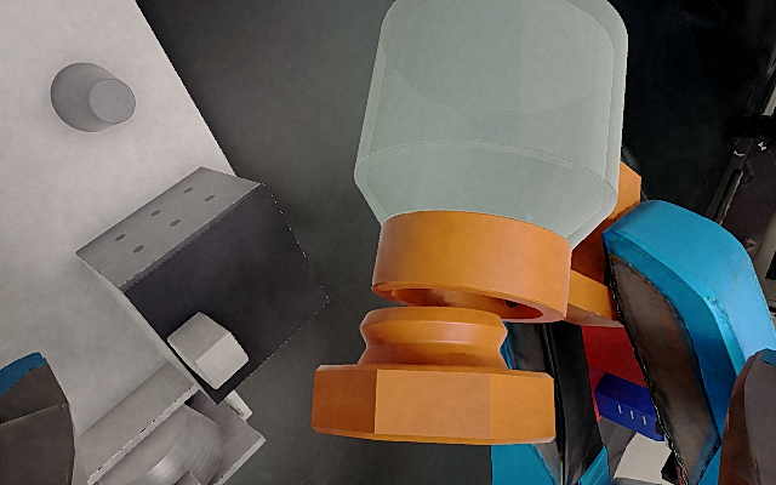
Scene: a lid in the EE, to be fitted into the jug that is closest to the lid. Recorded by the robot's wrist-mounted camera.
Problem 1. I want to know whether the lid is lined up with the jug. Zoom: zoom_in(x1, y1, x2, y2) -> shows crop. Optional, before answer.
zoom_in(280, 90, 650, 460)
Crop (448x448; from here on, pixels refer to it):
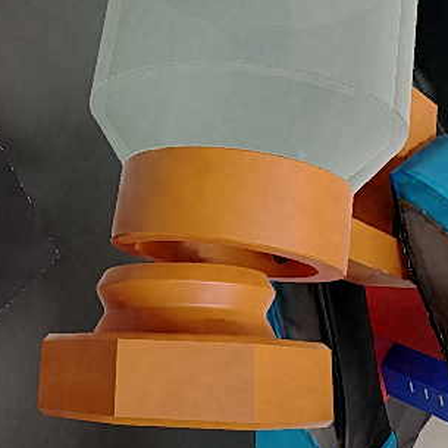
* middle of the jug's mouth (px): (224,260)
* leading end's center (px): (185,275)
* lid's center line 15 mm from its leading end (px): (183,366)
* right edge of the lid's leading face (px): (270,277)
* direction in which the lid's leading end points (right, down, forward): [0.04, -0.96, 0.27]
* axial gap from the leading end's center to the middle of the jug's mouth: 4 mm
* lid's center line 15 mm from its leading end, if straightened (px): (172,365)
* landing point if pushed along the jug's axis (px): (188,254)
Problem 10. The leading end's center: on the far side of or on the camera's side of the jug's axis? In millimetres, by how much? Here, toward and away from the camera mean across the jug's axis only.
1 mm to the camera's side
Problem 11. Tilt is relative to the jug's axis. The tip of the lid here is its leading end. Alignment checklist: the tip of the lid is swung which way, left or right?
left
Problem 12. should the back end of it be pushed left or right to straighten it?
left
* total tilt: 7 degrees
